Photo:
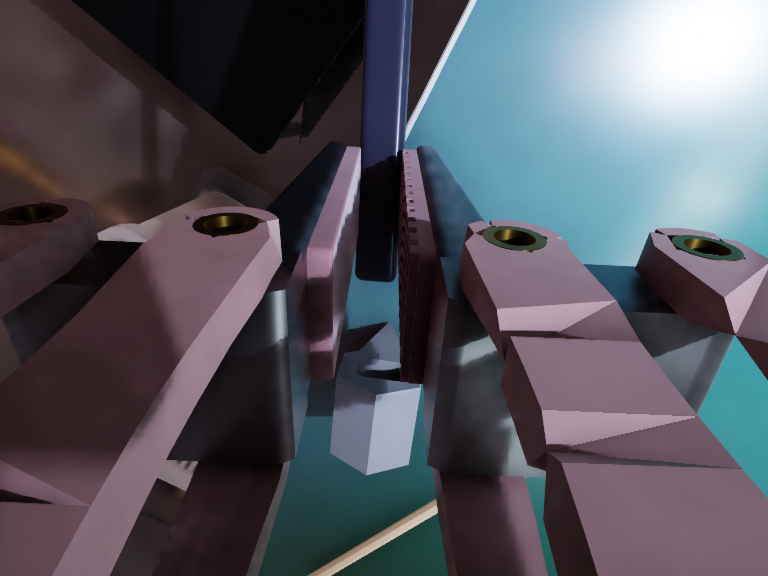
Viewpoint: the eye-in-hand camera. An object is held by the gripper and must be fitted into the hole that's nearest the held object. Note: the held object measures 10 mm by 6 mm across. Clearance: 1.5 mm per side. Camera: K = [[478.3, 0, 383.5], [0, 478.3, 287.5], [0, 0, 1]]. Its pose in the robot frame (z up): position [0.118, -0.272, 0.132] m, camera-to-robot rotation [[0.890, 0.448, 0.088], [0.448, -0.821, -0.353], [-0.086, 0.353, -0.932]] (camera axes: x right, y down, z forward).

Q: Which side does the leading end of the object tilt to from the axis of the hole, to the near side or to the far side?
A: near side
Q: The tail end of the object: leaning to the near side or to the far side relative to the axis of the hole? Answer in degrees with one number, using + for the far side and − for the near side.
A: 10
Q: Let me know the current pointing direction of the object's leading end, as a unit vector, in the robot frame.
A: [0.41, -0.90, 0.17]
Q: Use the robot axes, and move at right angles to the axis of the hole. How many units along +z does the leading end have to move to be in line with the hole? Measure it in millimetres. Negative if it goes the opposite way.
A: 3.7
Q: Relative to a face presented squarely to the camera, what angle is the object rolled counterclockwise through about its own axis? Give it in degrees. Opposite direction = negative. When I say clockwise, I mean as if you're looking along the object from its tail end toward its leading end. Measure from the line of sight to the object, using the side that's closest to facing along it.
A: -11
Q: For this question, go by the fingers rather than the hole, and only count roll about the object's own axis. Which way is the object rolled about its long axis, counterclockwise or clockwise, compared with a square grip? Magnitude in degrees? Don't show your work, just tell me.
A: 11 deg clockwise
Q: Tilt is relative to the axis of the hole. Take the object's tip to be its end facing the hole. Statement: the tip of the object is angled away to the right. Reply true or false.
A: true
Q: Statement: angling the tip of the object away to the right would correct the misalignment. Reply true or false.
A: false
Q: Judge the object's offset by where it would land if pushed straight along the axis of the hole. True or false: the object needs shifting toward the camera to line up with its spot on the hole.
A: True
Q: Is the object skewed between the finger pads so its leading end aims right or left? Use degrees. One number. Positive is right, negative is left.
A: 0
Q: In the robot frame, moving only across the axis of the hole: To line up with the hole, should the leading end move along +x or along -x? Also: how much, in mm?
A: 3.6 mm +x
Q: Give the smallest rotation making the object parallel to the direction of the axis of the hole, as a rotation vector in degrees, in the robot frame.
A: [9, 3, -4]
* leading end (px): (376, 280)
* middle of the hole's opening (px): (380, 369)
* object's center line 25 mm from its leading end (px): (381, 173)
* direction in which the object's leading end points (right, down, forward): [-0.05, 0.98, 0.20]
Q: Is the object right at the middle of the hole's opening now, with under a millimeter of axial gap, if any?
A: no
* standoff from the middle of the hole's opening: 21.6 mm
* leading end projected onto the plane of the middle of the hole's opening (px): (367, 359)
